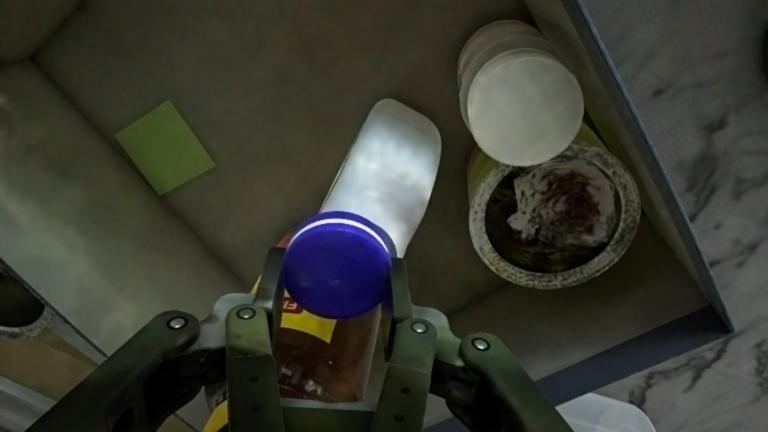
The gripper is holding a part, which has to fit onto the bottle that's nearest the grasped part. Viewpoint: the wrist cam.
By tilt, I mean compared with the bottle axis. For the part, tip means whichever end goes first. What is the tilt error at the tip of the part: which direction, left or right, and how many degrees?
Left, 7°
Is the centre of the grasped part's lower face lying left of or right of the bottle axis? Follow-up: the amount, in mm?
left, 6.2 mm
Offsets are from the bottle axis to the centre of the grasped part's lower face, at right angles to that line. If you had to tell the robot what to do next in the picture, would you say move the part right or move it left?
I'd say move it right.
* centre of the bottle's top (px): [356, 255]
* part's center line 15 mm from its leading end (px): [336, 277]
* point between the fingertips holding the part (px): [336, 271]
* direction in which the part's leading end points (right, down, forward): [-0.01, -0.46, 0.89]
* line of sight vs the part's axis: 32°
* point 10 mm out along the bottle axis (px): [352, 268]
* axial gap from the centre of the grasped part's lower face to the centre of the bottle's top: 4.3 mm
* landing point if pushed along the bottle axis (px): [341, 250]
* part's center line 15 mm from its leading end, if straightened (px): [331, 277]
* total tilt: 7°
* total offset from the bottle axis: 6.2 mm
